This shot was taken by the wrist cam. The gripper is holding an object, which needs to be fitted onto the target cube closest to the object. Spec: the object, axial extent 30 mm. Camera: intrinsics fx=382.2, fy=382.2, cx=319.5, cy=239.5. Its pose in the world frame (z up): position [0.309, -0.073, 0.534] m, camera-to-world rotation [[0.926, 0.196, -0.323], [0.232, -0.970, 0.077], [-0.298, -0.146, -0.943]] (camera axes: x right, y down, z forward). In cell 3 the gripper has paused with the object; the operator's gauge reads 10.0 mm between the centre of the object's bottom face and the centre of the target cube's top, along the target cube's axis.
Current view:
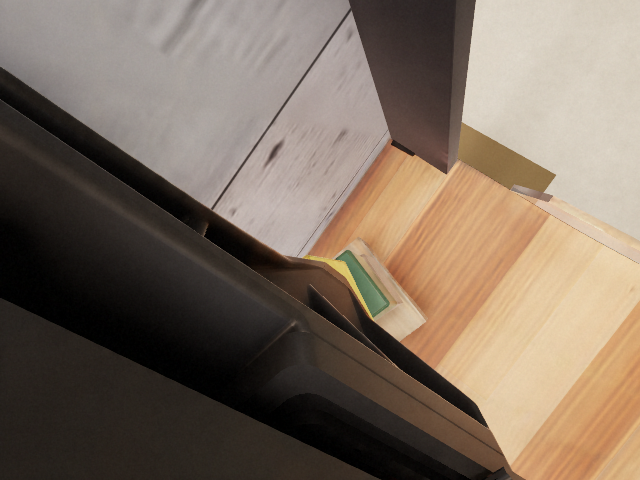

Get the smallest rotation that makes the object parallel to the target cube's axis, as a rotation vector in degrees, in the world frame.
[-3, 11, 0]
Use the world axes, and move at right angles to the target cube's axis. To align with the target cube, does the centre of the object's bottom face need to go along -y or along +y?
+y
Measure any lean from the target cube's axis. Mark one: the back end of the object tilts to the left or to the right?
left
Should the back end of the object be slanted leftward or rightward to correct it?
It should be slanted rightward.
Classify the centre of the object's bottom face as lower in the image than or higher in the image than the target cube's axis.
lower
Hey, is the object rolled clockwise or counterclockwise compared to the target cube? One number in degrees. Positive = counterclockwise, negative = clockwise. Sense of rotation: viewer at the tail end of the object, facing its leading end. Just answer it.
-9
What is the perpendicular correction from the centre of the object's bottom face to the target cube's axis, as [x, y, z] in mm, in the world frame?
[0.5, 5.8, 0.0]
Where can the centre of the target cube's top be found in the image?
(342, 295)
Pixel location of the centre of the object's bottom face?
(331, 309)
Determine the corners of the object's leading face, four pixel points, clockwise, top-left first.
(290, 293), (344, 260), (378, 328), (318, 359)
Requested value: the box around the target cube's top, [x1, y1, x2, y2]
[297, 247, 391, 345]
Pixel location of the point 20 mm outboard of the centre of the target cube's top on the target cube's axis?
(329, 295)
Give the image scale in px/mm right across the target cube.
2.3
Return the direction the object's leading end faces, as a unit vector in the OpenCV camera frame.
[0.48, 0.12, 0.87]
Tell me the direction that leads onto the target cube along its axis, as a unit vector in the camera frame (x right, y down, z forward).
[0.30, 0.15, 0.94]
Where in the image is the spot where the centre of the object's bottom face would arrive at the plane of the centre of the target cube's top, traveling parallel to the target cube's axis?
(338, 309)
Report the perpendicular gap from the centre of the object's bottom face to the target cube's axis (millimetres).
5.8
